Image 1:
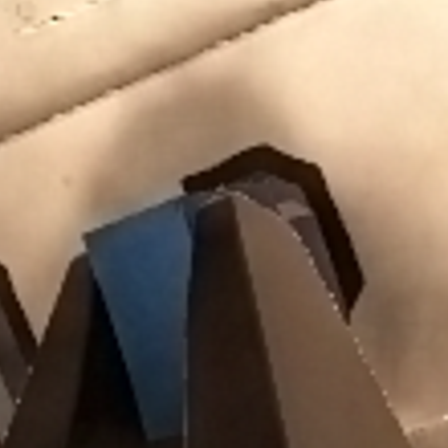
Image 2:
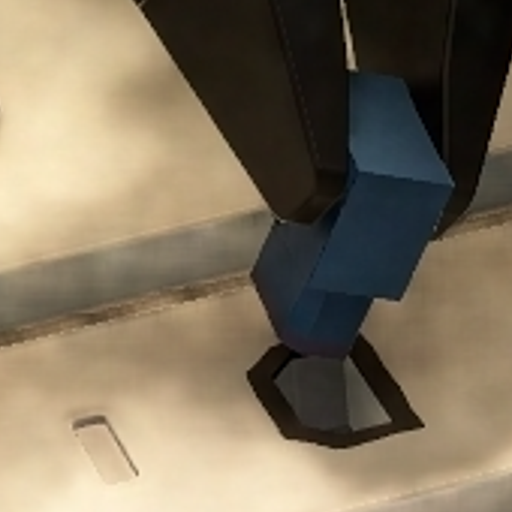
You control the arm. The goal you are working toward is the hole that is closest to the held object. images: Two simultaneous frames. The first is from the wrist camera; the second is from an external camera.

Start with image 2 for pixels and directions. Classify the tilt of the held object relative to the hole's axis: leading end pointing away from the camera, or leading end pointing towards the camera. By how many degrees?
away, 1°
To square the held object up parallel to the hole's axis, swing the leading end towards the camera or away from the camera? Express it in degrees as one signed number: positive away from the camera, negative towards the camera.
-1
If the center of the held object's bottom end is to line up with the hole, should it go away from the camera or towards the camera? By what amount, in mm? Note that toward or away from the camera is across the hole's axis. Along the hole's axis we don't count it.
towards, 2.2 mm
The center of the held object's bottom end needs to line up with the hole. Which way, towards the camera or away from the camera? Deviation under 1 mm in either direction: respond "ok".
towards
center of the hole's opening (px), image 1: [280, 249]
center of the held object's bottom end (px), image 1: [302, 277]
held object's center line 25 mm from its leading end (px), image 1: [173, 318]
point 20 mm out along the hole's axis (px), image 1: [263, 274]
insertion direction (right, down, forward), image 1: [0.21, -0.13, 0.97]
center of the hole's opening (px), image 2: [328, 390]
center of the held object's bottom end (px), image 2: [295, 312]
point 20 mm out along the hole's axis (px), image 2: [316, 242]
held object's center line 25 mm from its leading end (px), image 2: [375, 136]
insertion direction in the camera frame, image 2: [0.09, 0.82, 0.56]
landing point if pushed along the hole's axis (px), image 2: [300, 382]
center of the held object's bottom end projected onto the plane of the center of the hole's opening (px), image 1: [308, 265]
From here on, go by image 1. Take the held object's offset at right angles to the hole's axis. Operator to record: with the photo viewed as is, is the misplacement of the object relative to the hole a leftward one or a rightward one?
Rightward
